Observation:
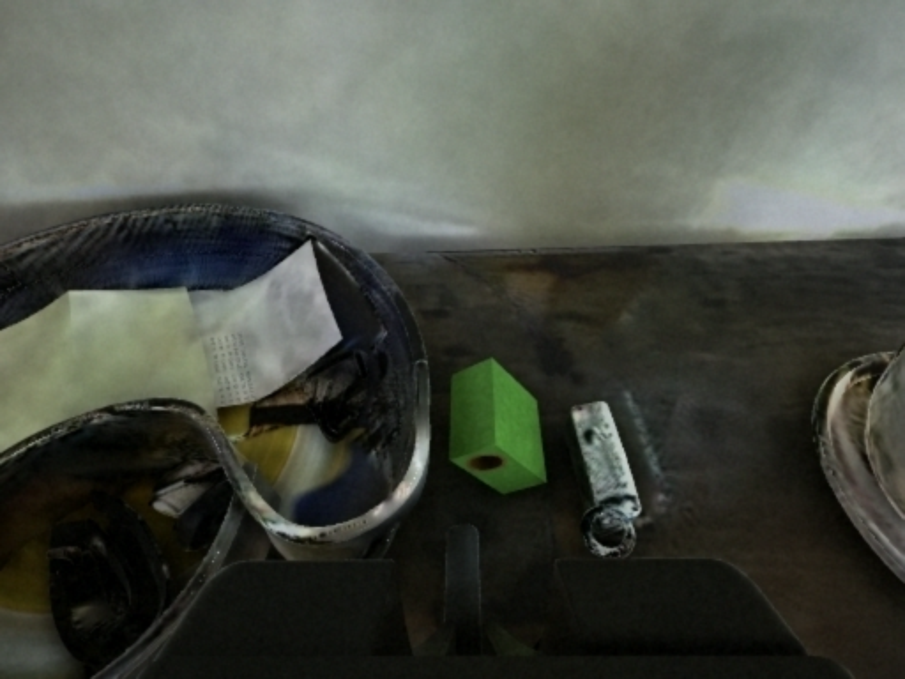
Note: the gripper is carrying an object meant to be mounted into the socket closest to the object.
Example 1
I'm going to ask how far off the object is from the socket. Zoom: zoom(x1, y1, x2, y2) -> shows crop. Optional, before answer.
zoom(230, 319, 590, 679)
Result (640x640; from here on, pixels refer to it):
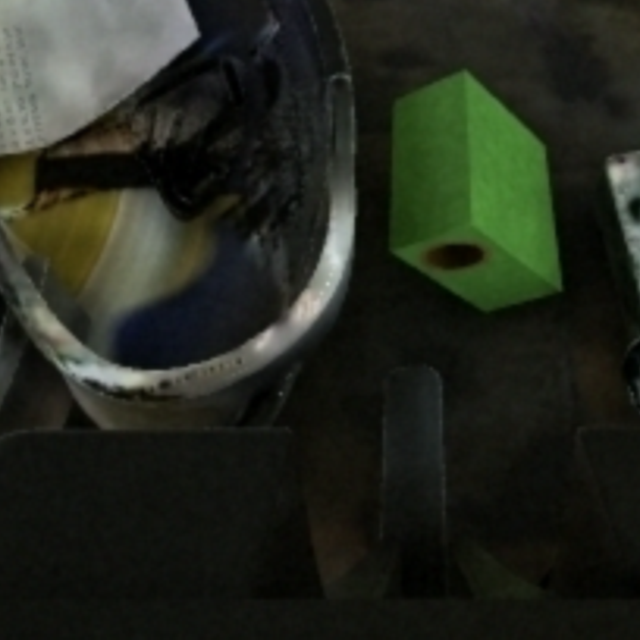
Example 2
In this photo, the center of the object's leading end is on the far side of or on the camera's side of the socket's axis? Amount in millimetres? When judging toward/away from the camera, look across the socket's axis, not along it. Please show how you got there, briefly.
Leading end at (412, 371), socket at (455, 256)
Gap along the axis ≈ 28.1 mm
Pushed straight in, it lands at (413, 245)
Its miss has a component of 11.1 px towards the camera
Scale that way ≈ 2.04 px/mm
Offset = 11.1 / 2.04 = 5.4 mm
Final answer: Camera's side, 5.4 mm
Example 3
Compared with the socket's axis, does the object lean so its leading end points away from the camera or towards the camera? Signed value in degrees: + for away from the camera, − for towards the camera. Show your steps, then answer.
If it were straight, the object would be seen about 71° from end-on
It's seen about 73° from end-on
Its tail end leans 73 - 71 = 2° away from the camera, so its leading end points towards the camera
Final answer: -2
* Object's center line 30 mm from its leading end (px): (413, 544)
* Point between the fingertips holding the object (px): (422, 556)
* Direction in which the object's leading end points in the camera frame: [0.01, -0.76, 0.64]
